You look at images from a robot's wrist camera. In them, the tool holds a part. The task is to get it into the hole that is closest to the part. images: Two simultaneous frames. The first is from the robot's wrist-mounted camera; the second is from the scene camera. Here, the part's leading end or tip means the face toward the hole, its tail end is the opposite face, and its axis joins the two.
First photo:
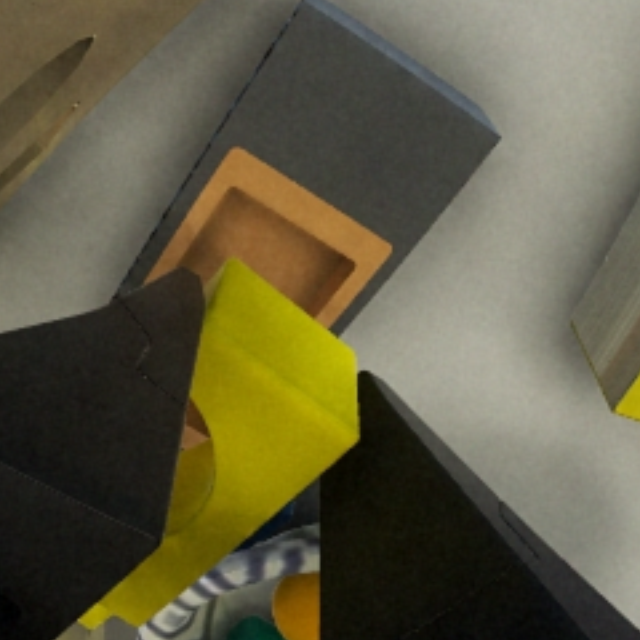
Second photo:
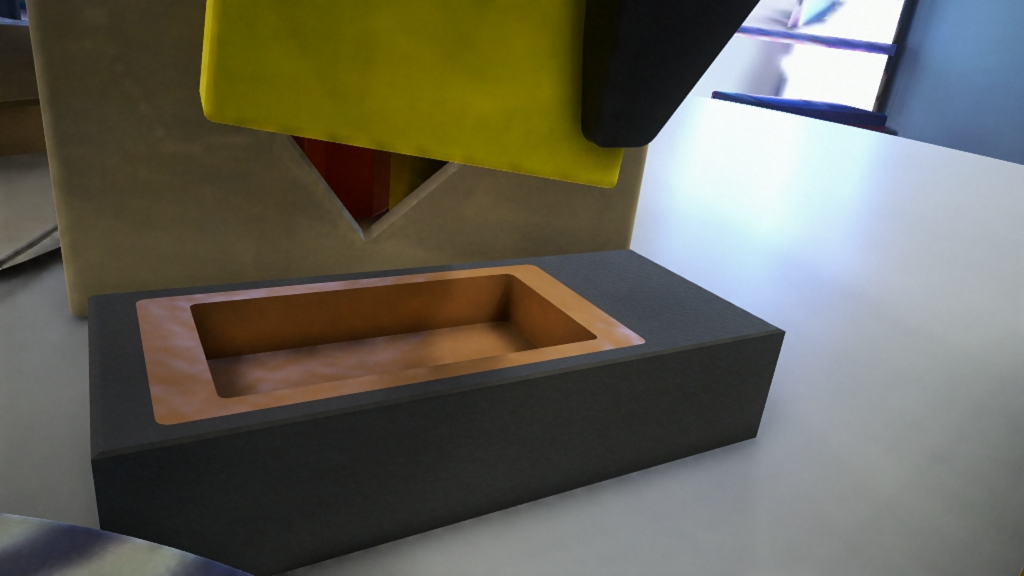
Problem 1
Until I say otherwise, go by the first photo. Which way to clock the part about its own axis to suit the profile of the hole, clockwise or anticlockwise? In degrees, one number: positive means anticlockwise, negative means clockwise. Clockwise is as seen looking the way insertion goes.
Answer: 6.2

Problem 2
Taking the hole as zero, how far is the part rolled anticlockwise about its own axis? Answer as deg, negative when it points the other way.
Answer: -6.2

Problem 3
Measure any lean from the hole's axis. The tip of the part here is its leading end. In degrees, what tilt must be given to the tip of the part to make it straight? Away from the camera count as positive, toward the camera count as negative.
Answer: -8.5°

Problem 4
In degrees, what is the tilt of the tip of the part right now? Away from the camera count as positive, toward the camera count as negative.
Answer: +8.5°
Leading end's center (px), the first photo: [195, 410]
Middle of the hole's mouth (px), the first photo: [220, 326]
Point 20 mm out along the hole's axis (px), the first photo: [204, 377]
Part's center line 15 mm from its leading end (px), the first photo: [182, 454]
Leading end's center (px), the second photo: [409, 144]
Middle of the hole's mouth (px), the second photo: [399, 321]
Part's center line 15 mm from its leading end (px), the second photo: [426, 45]
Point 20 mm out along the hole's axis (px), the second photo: [404, 210]
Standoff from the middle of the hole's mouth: 31 mm
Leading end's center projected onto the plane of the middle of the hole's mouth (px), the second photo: [399, 322]
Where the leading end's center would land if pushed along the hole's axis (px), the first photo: [221, 326]
